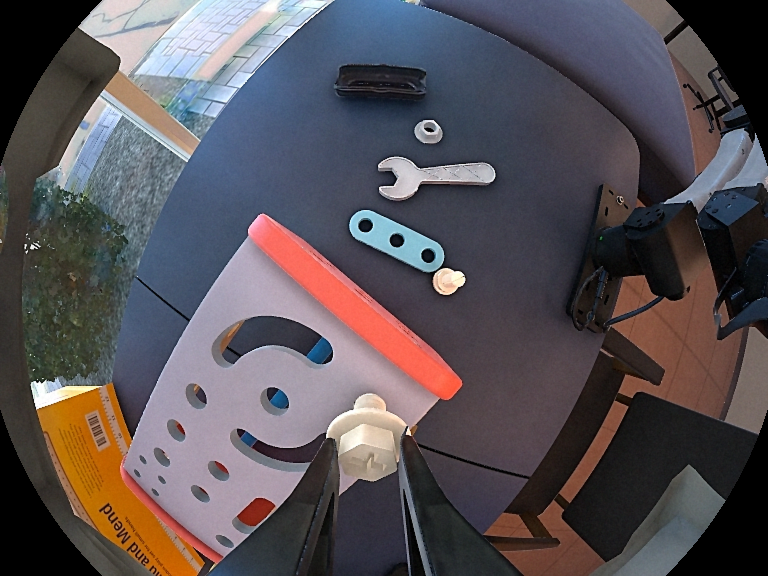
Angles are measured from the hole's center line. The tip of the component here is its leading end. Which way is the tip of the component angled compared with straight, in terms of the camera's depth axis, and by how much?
Toward the camera, 14°
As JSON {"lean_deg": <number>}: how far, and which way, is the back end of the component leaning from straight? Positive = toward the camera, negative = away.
{"lean_deg": -14}
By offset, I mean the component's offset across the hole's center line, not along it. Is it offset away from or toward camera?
Toward
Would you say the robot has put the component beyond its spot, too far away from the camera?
No
